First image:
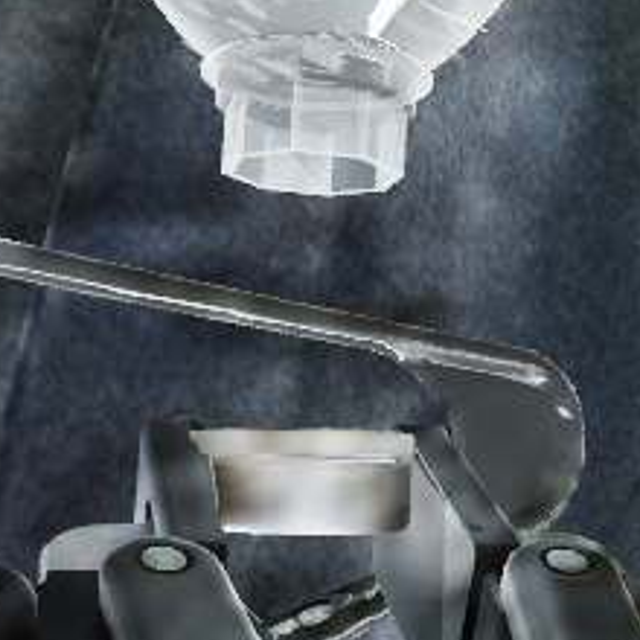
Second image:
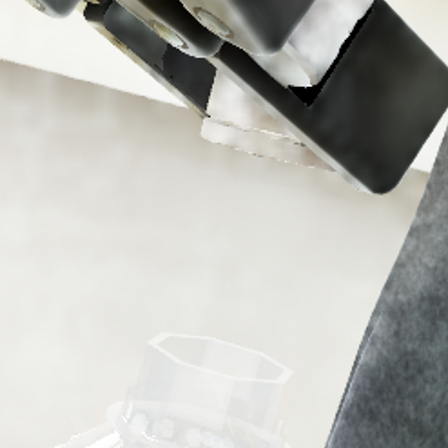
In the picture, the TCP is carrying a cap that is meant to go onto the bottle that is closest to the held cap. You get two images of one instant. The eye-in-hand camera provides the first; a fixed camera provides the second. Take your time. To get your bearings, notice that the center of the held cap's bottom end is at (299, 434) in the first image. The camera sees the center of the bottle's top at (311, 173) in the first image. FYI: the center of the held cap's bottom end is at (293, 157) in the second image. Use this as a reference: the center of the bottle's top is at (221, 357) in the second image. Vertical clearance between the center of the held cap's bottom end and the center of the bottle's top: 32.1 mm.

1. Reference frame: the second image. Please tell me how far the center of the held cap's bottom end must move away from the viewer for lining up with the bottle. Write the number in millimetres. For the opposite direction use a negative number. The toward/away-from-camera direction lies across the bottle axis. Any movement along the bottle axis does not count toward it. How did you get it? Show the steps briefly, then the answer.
The second image: leading end at (293, 157), bottle at (221, 357)
The first image: leading end at (299, 434), bottle at (311, 173)
Let g be the gap along the axis, d the offset away from the second image's camera, and s the offset to the right in the second image
s ≈ 2.5 mm
In the second image it looks 32.0 mm out along the axis: 0.97 g + 0.24 d = 32.0
In the first image it looks 0.7 mm across the axis (right is positive): 0.69 d - 0.73 s = 0.7
Solving: g = 32.1 mm, d = 3.7 mm
So: -3.7
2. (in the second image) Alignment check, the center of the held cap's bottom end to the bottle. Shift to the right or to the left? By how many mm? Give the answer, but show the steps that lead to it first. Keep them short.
Leading end at (293, 157), bottle at (221, 357)
Gap along the axis ≈ 32.1 mm
Pushed straight on, it lands at (239, 356)
Its miss has a component of 16.7 px to the right
Scale that way ≈ 6.55 px/mm
Offset = 16.7 / 6.55 = 2.5 mm
So: left, 2.5 mm
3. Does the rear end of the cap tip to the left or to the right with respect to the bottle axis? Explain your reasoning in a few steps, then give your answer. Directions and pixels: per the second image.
Leading end at (293, 157)
10 mm back along its center line: (307, 92)
If it were straight, that would be at (310, 93)
The difference has a component of 2.7 px to the left
At about 6.7 px/mm, that's 2.7 / 6.7 = 0.4 mm
Its rear end leans asin(0.4 / 10) = 2° that way, so its leading end points to the right
So: left
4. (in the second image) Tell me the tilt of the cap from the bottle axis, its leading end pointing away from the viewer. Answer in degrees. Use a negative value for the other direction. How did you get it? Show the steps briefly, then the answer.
If it were straight, the cap would be seen about 84° from end-on
It's seen about 87° from end-on
Its rear end leans 87 - 84 = 3° away from the viewer, so its leading end points toward the viewer
So: -3
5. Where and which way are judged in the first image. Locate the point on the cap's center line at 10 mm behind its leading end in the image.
(297, 515)
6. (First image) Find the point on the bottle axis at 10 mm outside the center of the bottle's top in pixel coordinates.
(306, 252)
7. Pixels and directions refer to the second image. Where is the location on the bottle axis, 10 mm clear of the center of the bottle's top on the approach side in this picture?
(238, 295)
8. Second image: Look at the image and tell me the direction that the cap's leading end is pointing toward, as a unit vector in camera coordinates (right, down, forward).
[-0.23, 0.96, 0.14]
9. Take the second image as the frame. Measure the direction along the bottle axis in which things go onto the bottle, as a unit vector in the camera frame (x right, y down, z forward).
[-0.27, 0.95, 0.18]
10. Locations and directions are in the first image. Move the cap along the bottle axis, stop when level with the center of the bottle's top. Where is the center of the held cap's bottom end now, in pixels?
(316, 182)
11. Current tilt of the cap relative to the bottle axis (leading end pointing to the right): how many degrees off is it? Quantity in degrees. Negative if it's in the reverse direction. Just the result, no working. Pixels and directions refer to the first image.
-4
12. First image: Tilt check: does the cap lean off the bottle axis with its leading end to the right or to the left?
left
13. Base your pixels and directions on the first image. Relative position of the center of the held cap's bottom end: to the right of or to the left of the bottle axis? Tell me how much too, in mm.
right, 0.7 mm
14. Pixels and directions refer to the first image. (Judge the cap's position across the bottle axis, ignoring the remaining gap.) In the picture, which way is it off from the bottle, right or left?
right
